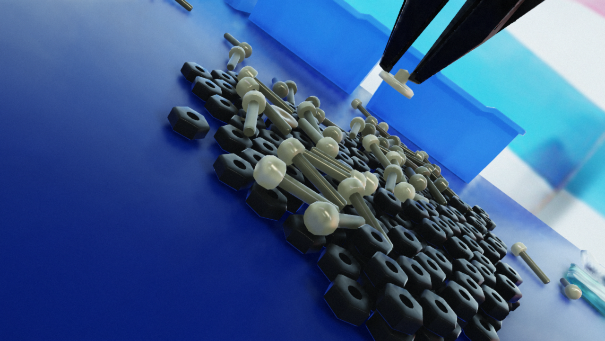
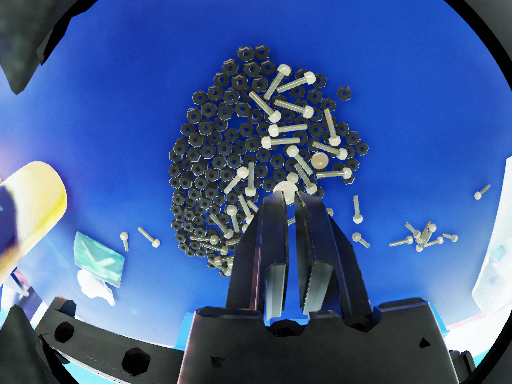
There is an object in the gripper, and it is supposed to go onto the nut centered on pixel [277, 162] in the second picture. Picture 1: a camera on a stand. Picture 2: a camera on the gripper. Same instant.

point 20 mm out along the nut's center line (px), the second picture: [279, 177]
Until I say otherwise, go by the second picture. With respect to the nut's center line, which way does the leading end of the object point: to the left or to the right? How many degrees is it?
0°
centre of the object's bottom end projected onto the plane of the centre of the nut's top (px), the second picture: [282, 170]
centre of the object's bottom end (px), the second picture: [285, 192]
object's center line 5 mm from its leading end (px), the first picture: [405, 72]
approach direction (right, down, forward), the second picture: [0.04, -0.47, 0.88]
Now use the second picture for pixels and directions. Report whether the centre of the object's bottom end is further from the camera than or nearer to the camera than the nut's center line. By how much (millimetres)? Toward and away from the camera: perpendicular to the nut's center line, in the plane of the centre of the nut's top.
5.1 mm further
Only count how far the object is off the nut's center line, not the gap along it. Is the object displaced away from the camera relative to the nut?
Yes
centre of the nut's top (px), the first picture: [346, 166]
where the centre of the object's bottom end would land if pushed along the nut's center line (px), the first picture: [340, 157]
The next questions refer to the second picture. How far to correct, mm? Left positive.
2.1 mm
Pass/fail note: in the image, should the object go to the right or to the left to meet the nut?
To the left
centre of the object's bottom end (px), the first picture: [394, 86]
